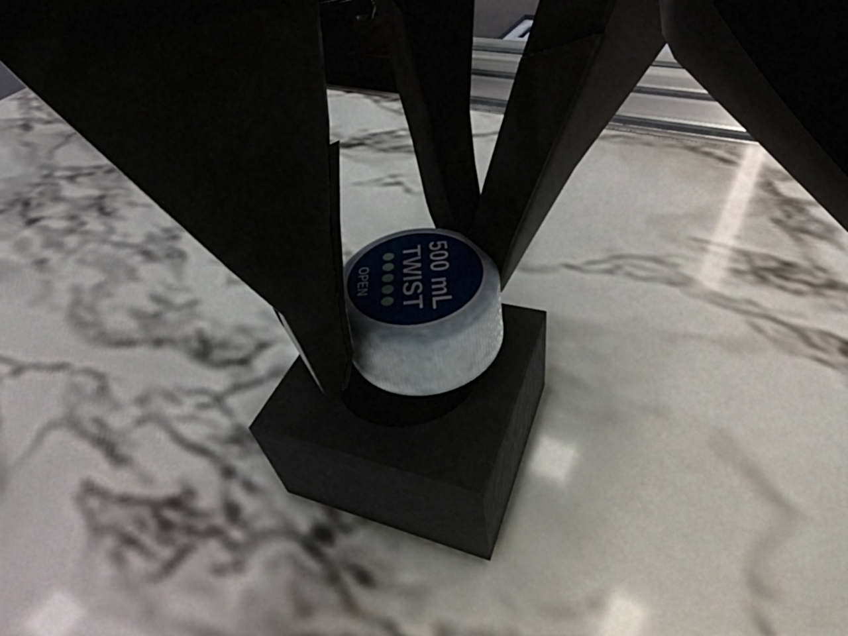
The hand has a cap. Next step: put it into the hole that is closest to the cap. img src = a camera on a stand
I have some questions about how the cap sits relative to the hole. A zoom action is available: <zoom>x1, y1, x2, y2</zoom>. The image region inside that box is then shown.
<zoom>330, 150, 710, 530</zoom>
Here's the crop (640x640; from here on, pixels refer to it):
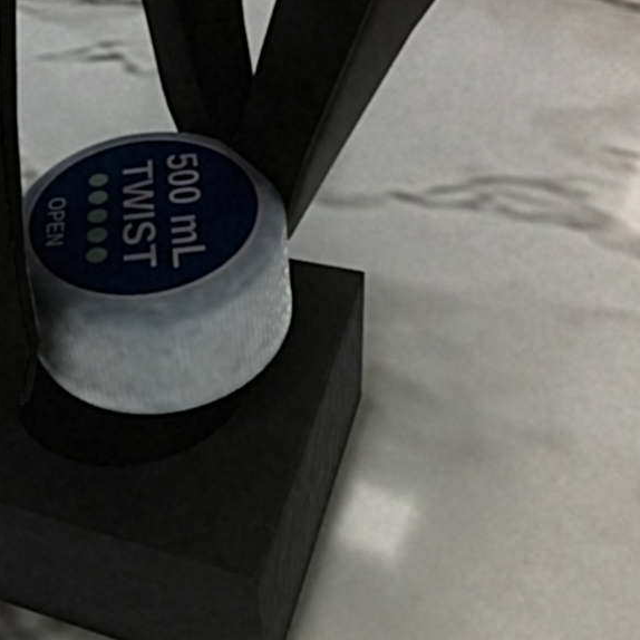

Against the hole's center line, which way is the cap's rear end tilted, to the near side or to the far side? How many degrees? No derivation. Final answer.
1 degree to the near side

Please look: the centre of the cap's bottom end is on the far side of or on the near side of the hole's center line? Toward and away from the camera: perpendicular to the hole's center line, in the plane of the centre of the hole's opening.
near side

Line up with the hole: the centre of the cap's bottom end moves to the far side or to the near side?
far side

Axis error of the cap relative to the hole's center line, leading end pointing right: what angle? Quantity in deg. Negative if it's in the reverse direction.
0

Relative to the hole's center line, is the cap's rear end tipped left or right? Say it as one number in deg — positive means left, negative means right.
0

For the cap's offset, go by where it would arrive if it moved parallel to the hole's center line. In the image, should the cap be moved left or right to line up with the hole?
Left

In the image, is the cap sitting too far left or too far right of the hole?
Right
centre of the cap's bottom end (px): [160, 309]
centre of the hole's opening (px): [129, 360]
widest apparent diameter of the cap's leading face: 261 px
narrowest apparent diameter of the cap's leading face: 190 px
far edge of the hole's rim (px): [113, 276]
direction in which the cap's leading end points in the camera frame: [0.12, 0.69, 0.71]

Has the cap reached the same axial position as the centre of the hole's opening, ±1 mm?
no
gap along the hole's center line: 11 mm
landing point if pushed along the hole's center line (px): [171, 370]
